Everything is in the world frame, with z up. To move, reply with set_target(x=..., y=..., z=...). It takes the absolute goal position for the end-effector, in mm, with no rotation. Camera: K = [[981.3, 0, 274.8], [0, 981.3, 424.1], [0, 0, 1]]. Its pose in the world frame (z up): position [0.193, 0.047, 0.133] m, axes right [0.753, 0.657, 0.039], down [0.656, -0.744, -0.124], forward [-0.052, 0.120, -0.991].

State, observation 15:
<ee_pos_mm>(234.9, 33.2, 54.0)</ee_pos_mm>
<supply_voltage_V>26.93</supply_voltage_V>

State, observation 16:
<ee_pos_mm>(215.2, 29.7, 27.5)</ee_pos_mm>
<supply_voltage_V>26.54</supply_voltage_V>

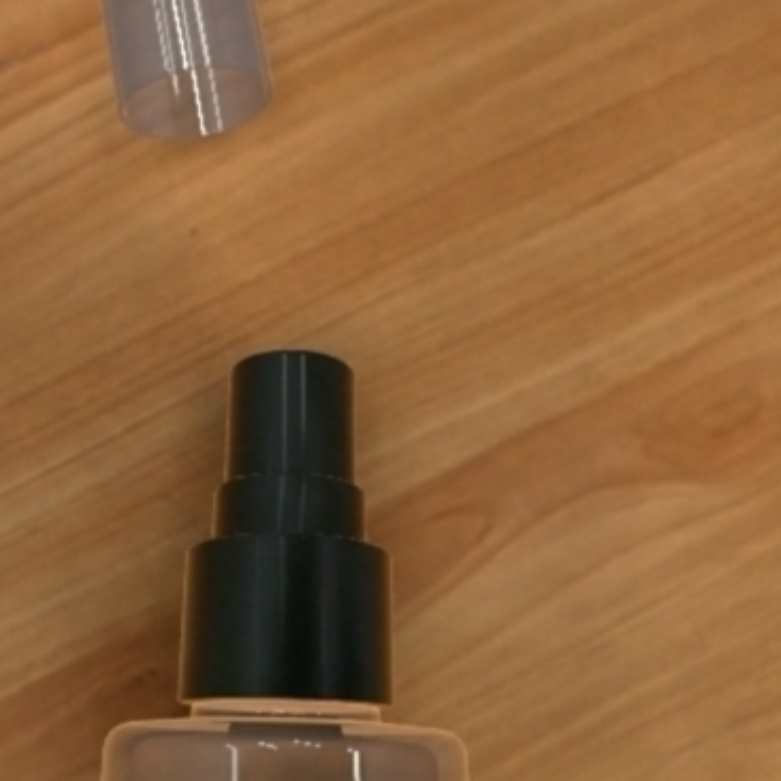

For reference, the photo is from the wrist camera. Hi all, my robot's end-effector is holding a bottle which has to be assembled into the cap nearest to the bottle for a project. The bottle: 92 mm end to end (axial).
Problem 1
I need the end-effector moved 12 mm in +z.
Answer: set_target(x=215.2, y=29.7, z=39.5)
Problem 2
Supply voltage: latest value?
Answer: 26.54 V
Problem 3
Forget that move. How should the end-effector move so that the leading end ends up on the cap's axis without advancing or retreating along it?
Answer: set_target(x=211.7, y=25.3, z=25.4)
